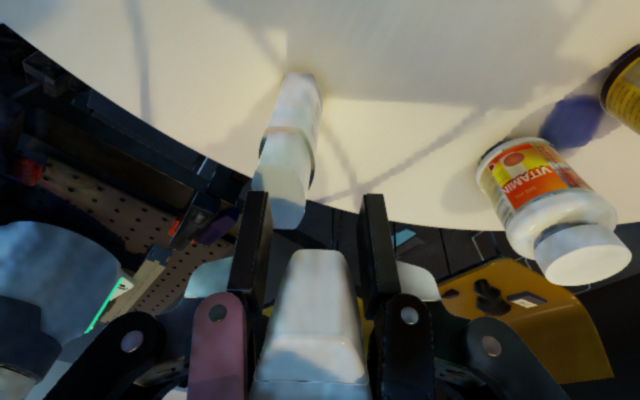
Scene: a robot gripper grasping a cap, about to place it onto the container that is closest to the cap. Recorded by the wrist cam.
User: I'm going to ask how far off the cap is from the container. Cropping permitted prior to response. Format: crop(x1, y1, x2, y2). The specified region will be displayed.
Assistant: crop(130, 30, 500, 400)
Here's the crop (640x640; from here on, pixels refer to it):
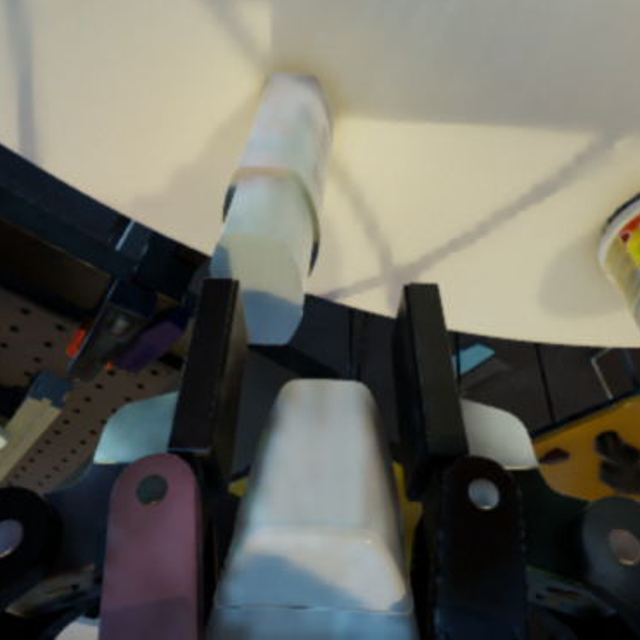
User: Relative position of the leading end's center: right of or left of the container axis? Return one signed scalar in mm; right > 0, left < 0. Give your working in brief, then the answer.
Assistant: Leading end at (323, 476), container at (257, 294)
Gap along the axis ≈ 42.1 mm
Pushed straight on, it lands at (332, 332)
Its miss has a component of 79.3 px right
Scale that way ≈ 3.72 px/mm
Offset = 79.3 / 3.72 = 21.3 mm
Answer: 21.3
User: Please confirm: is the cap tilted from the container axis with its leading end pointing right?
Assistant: yes
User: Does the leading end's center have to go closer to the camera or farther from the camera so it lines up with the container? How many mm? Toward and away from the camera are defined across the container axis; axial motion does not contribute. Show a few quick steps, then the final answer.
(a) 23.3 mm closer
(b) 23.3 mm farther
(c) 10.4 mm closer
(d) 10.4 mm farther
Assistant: Leading end at (323, 476), container at (257, 294)
Gap along the axis ≈ 42.1 mm
Pushed straight on, it lands at (332, 332)
Its miss has a component of 26.9 px farther from the camera
Scale that way ≈ 2.59 px/mm
Offset = 26.9 / 2.59 = 10.4 mm
Answer: c
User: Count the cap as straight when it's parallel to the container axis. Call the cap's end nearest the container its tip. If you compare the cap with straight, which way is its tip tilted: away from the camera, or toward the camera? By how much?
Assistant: Away from the camera, 28 degrees
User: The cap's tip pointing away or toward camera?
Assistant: away
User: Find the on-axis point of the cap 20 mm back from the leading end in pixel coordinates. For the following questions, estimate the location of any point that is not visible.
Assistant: (319, 544)
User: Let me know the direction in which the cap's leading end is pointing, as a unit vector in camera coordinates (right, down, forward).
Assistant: [0.03, -0.26, 0.97]
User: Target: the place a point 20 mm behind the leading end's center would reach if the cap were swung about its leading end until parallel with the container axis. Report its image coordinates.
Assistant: (316, 577)
